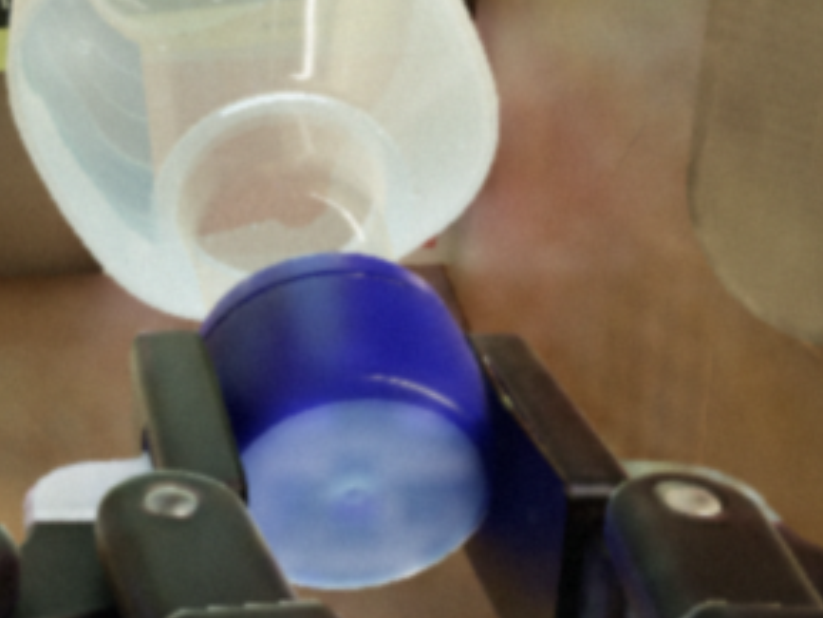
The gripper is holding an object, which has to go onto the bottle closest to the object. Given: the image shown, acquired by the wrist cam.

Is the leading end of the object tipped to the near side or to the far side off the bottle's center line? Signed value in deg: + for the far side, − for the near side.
-6
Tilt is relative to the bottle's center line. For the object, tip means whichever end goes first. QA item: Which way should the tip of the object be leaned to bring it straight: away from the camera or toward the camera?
The tip should be leaned 6° away from the camera.
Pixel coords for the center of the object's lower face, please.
[321, 352]
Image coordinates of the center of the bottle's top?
[301, 289]
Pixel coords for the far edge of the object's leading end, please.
[345, 445]
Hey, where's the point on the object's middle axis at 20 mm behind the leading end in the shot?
[351, 484]
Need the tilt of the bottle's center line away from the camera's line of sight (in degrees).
33°
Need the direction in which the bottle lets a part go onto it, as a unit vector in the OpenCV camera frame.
[0.00, -0.48, 0.88]
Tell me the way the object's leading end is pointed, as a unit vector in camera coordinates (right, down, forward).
[-0.01, -0.58, 0.82]
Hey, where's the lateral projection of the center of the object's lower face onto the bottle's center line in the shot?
[317, 354]
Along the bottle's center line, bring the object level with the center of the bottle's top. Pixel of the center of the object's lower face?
[305, 288]
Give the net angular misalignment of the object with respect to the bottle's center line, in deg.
6°
